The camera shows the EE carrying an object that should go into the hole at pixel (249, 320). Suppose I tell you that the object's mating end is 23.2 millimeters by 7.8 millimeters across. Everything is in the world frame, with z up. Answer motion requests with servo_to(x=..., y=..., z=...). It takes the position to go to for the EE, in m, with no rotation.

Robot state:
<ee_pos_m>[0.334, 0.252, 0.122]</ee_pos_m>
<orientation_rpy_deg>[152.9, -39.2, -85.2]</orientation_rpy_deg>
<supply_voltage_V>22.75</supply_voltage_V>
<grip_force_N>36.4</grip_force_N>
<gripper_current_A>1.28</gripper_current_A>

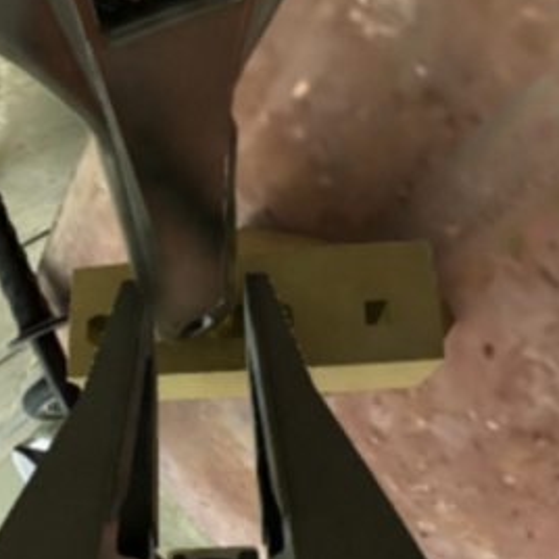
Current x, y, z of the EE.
[0.334, 0.252, 0.122]
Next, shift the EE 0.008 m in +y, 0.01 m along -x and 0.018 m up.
servo_to(x=0.324, y=0.260, z=0.140)
